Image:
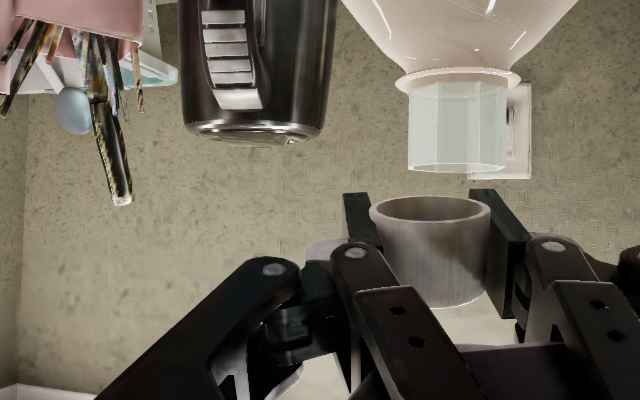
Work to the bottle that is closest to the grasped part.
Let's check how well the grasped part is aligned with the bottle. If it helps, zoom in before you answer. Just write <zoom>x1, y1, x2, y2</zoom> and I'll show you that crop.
<zoom>300, 80, 520, 300</zoom>
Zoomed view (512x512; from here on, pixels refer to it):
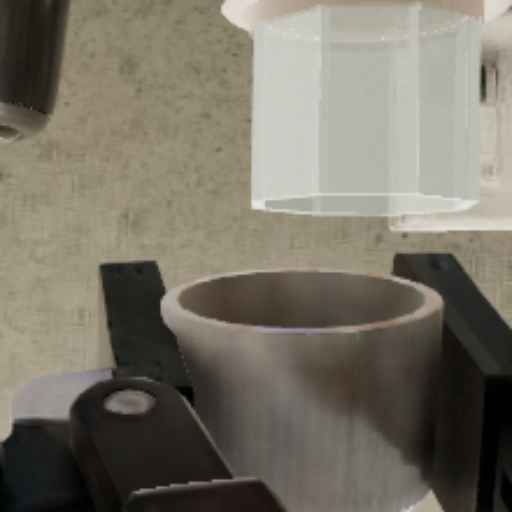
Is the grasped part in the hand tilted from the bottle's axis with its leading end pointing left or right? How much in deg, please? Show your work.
Leading end at [299, 295]
20 mm back along its center line: [297, 458]
If it were straight, that would be at [297, 468]
The difference has a component of 0.7 px left
At about 8.69 px/mm, that's 0.7 / 8.69 = 0.1 mm
Its back end leans asin(0.1 / 20) = 0° that way
Final answer: 0°
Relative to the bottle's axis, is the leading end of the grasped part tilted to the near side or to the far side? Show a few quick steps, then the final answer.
If it were straight, the grasped part would be seen about 88° from end-on
It's seen about 104° from end-on
Its back end leans 104 - 88 = 16° to the far side, so its leading end points to the near side
Final answer: Near side
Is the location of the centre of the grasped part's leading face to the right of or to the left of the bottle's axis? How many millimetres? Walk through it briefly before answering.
Leading end at [299, 295], bottle at [359, 205]
Gap along the axis ≈ 10.6 mm
Pushed straight on, it lands at [300, 203]
Its miss has a component of 58.8 px left
Scale that way ≈ 8.8 px/mm
Offset = 58.8 / 8.8 = 6.7 mm
Final answer: Left, 6.7 mm
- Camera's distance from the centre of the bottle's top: 15.7 cm
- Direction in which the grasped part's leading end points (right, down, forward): [-0.03, -0.97, -0.23]
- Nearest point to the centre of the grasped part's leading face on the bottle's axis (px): [358, 296]
